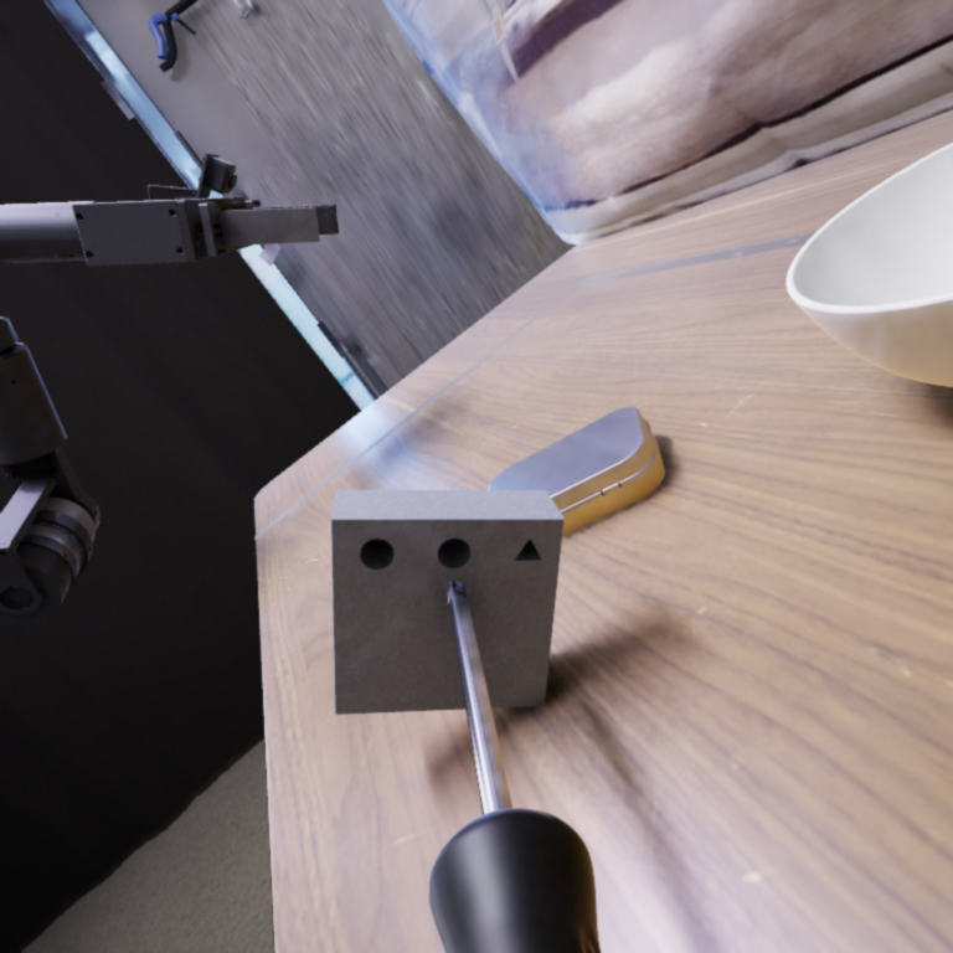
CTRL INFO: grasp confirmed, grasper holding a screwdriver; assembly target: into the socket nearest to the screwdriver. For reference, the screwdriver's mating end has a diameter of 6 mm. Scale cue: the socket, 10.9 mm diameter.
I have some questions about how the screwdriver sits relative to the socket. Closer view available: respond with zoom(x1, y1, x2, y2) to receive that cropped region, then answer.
zoom(390, 510, 520, 640)
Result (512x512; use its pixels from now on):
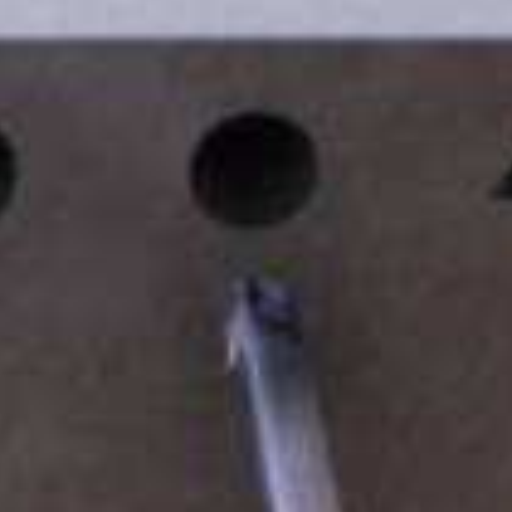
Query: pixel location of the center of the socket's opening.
x=253, y=171
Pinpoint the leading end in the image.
x=254, y=283
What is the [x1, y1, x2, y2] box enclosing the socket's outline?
[188, 111, 318, 229]
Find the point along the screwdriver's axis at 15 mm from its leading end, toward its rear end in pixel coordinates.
x=270, y=375
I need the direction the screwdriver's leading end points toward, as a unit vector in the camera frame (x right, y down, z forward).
[-0.12, -0.33, 0.94]
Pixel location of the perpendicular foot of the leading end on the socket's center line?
x=259, y=198
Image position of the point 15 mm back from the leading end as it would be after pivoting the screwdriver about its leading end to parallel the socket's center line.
x=272, y=377
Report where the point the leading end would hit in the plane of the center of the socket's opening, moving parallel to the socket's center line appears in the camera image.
x=248, y=255
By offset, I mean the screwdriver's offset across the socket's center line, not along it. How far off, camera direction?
7.7 mm too far from the camera.
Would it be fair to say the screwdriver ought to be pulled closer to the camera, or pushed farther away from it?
pulled
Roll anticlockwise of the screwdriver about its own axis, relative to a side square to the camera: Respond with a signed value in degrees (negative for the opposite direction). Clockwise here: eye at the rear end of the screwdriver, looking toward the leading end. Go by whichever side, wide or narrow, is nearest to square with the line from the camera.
-23
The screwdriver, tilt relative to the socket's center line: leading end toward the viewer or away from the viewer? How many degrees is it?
1 degree away
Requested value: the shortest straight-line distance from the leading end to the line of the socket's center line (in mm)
7.9
